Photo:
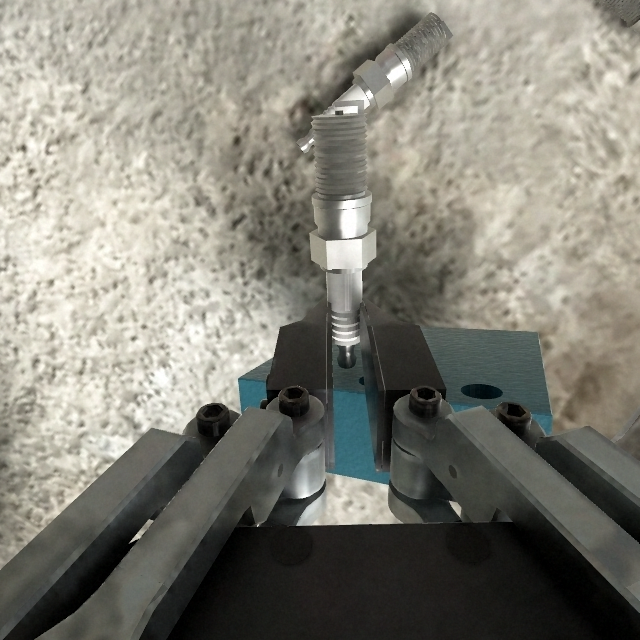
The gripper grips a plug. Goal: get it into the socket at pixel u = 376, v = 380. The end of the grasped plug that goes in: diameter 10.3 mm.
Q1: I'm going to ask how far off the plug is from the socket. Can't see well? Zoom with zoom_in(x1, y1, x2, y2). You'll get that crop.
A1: zoom_in(280, 250, 440, 410)
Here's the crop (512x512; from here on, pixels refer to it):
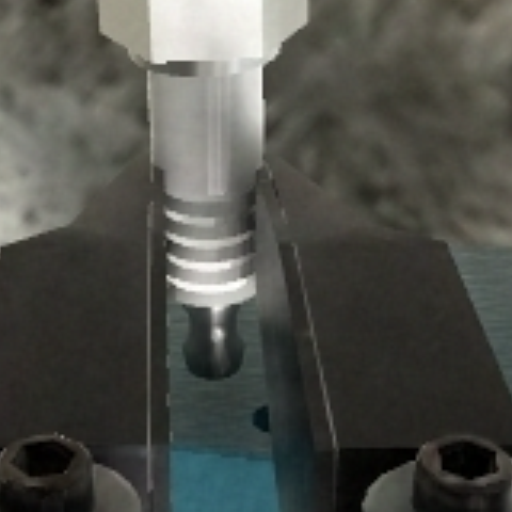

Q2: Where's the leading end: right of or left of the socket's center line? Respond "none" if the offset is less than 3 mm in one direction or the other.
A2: left

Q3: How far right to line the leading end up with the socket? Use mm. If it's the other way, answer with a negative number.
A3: 9.1

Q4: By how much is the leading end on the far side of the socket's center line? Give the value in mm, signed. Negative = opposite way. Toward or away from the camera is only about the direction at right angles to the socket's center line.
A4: 7.3

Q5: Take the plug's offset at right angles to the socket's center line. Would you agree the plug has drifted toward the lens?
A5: No

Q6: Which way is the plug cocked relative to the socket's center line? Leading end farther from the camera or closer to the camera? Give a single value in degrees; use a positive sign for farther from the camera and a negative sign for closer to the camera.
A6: 15

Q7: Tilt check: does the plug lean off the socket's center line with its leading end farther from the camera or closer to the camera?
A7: farther

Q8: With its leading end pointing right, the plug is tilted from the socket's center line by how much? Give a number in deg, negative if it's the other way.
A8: -1

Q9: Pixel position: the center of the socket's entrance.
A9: x=308, y=417

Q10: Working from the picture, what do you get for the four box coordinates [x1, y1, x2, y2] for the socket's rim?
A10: [250, 397, 366, 439]

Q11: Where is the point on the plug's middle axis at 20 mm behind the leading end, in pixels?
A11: x=208, y=187

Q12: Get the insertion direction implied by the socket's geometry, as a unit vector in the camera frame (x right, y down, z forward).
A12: [0.05, 0.97, 0.22]

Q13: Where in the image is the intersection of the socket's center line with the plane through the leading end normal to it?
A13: x=307, y=386

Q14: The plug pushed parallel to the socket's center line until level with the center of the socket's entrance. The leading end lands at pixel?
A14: x=215, y=393
